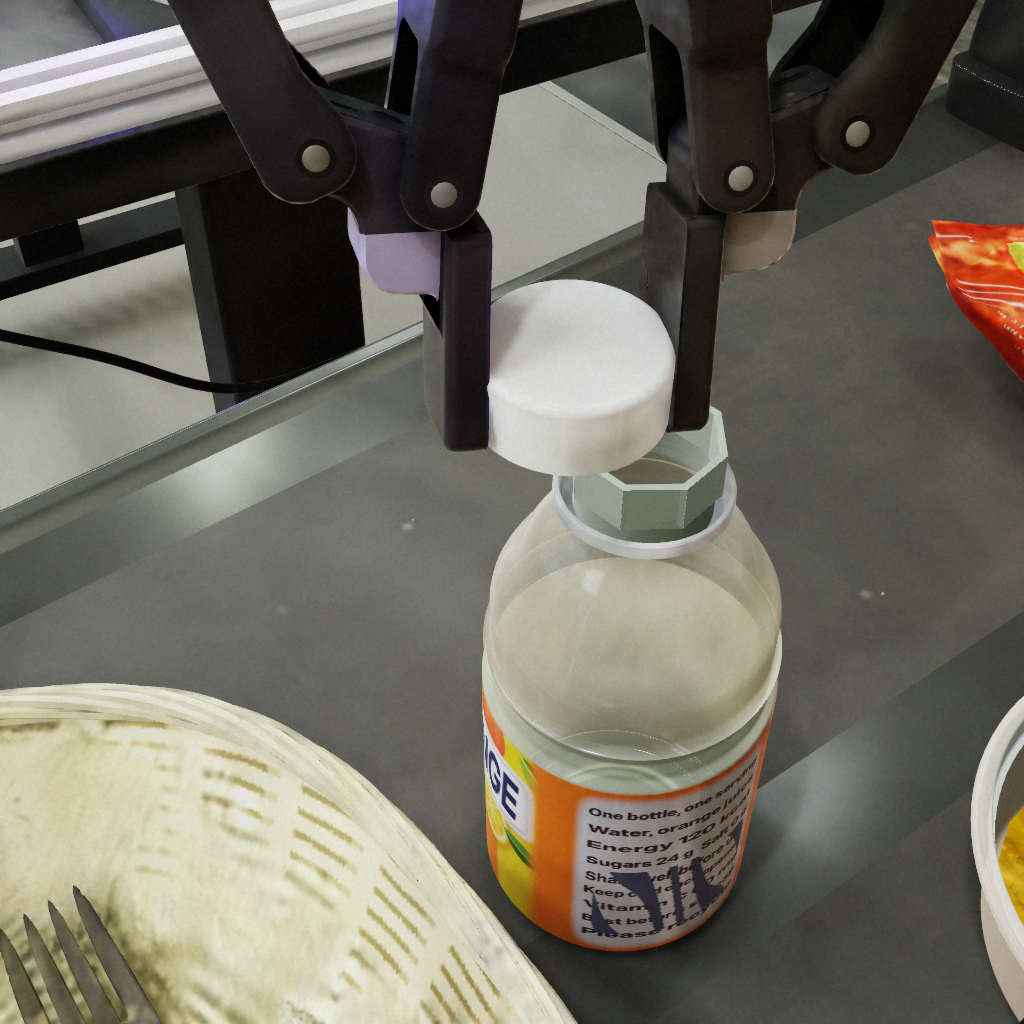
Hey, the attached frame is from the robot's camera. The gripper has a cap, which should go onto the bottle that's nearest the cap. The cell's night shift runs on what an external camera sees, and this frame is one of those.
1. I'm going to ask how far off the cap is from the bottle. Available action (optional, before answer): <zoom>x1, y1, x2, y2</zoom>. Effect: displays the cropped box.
<zoom>400, 230, 930, 760</zoom>
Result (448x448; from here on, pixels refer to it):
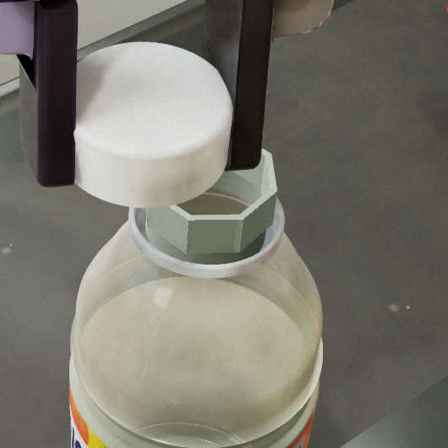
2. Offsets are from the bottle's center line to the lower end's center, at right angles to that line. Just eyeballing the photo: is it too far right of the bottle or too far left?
It's too far left.
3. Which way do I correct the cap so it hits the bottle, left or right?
right
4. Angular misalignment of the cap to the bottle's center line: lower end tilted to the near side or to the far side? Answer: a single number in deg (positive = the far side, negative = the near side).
0
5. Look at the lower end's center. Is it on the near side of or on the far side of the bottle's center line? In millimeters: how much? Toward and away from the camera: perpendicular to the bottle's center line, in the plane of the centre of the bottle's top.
near side, 7.2 mm
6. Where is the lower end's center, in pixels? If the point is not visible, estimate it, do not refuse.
(142, 147)
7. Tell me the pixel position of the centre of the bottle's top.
(211, 172)
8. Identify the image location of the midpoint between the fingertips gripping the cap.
(138, 160)
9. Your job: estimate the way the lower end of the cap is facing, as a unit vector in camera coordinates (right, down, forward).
[-0.02, 0.68, 0.74]
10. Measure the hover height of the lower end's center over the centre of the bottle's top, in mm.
12.4 mm
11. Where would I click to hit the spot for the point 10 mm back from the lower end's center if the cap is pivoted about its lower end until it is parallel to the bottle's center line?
(144, 110)
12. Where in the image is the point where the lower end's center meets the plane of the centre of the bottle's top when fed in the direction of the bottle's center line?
(140, 191)
